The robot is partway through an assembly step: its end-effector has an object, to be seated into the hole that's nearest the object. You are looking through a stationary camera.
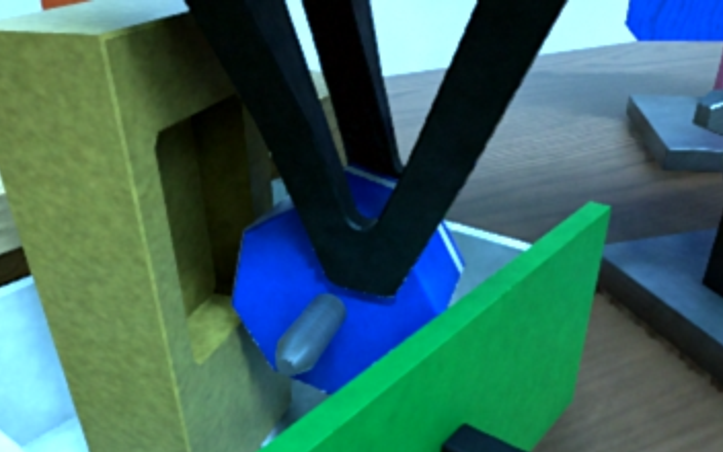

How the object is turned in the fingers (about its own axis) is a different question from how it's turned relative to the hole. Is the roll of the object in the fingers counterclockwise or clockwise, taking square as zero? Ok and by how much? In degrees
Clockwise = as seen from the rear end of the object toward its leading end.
clockwise, 1.5°
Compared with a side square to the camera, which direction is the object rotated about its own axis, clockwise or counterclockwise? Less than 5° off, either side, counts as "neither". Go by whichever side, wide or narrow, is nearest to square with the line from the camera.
counterclockwise
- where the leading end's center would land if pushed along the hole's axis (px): (247, 245)
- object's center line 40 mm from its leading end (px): (424, 313)
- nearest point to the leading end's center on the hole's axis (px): (231, 233)
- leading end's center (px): (260, 247)
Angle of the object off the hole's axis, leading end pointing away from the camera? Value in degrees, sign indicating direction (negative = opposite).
-8.0
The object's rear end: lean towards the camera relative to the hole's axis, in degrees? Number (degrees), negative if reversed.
-8.0
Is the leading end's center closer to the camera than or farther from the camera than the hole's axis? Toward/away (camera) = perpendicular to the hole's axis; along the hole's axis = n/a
farther
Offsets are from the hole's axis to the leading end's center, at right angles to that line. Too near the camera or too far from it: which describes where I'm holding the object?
Too far from it.
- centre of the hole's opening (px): (217, 231)
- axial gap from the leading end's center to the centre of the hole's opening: 3 mm
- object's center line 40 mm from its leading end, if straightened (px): (432, 272)
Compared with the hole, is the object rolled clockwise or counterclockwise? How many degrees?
clockwise, 2.6°
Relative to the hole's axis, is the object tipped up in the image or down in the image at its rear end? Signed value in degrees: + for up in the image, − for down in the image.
-13.1
